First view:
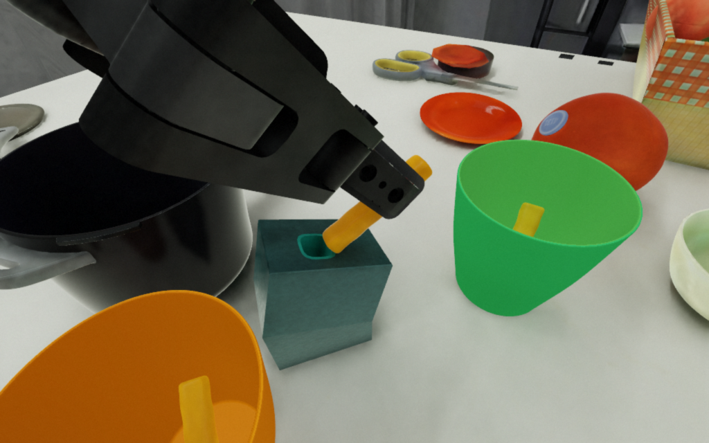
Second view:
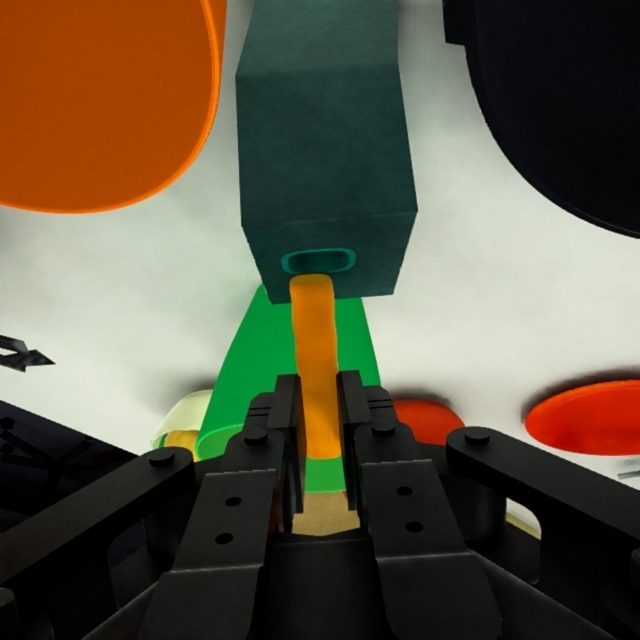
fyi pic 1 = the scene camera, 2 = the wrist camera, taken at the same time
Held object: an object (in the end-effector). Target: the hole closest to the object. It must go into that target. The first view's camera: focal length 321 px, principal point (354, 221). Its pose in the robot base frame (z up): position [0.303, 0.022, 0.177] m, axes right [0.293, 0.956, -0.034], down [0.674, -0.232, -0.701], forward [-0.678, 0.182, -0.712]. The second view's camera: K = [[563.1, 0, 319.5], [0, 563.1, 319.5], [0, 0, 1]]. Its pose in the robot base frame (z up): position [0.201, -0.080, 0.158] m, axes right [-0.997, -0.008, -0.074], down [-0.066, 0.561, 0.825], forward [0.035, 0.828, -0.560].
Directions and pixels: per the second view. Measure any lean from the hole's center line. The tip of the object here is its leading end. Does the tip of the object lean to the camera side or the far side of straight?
It leans to the camera side, by 40°.
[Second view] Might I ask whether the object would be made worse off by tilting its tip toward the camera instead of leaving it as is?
Yes
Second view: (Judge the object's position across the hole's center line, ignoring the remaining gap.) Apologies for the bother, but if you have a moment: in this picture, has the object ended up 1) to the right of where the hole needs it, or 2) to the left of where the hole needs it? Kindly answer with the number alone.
2
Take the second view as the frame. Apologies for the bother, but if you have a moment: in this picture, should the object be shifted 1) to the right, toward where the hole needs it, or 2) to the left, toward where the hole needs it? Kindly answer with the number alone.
1
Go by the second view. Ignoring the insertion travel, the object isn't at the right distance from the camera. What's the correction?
Bring it closer to the camera.
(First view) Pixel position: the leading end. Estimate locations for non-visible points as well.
(328, 244)
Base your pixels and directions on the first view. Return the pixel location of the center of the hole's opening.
(316, 245)
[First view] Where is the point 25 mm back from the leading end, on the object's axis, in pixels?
(371, 208)
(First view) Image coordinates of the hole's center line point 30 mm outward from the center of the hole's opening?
(327, 187)
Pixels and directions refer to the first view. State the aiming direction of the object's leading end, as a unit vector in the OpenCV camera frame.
[-0.76, 0.64, 0.14]
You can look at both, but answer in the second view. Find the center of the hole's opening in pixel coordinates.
(318, 262)
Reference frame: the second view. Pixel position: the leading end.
(310, 278)
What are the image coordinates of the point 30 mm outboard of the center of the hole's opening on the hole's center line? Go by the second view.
(328, 379)
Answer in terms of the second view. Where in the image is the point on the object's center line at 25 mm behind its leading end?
(317, 363)
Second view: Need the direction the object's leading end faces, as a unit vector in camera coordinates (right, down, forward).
[-0.07, -0.91, -0.40]
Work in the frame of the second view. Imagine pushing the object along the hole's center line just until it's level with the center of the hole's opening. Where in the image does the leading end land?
(309, 269)
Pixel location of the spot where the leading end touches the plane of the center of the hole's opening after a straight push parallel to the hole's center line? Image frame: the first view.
(327, 248)
